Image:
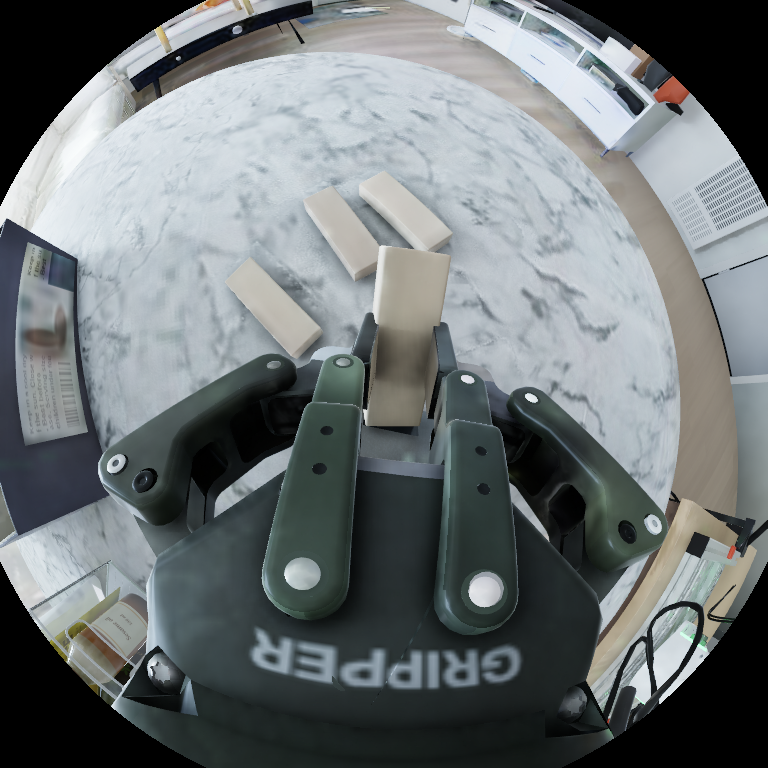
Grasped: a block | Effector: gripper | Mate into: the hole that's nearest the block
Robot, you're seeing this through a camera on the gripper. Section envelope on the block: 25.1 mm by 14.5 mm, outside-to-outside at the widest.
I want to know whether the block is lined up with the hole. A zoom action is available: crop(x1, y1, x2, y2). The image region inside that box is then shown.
crop(310, 220, 560, 470)
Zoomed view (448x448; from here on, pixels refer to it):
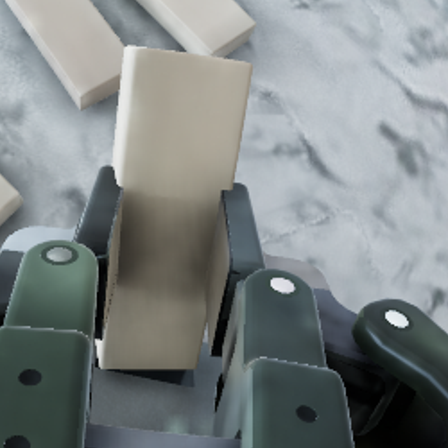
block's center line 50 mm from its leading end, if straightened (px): (196, 171)
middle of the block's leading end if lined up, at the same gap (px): (147, 355)

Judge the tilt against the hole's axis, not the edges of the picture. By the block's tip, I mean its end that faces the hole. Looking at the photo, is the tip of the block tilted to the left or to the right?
To the right.
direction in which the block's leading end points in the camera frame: [-0.11, 0.88, 0.45]
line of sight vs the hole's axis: 55 degrees
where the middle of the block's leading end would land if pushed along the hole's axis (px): (143, 359)
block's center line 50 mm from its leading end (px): (172, 165)

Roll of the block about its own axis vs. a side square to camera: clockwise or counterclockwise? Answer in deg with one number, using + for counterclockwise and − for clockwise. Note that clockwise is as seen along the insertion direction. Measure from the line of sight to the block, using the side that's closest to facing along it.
14

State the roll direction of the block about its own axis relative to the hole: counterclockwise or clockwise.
counterclockwise

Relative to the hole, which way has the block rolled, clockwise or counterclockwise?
counterclockwise

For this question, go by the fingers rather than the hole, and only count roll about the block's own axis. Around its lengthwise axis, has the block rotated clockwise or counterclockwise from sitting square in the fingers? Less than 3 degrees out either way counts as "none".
counterclockwise
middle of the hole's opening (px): (145, 360)

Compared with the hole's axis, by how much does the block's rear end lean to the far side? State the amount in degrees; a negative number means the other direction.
0
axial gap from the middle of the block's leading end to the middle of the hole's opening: 1.7 mm
